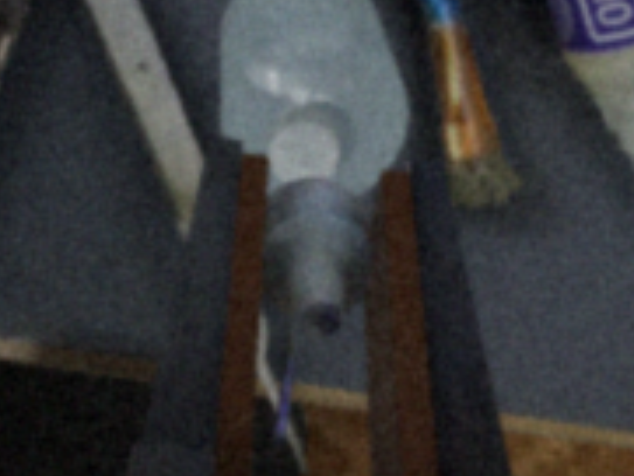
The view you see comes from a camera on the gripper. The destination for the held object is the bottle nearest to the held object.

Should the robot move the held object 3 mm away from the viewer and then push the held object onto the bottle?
Yes. It's already straight, so go ahead.
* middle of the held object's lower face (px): x=312, y=228
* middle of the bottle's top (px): x=303, y=155
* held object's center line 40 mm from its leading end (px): x=330, y=445
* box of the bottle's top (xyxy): [267, 122, 338, 187]
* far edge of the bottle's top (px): x=307, y=187
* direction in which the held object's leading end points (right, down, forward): [-0.03, -0.31, 0.95]
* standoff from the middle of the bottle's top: 27 mm
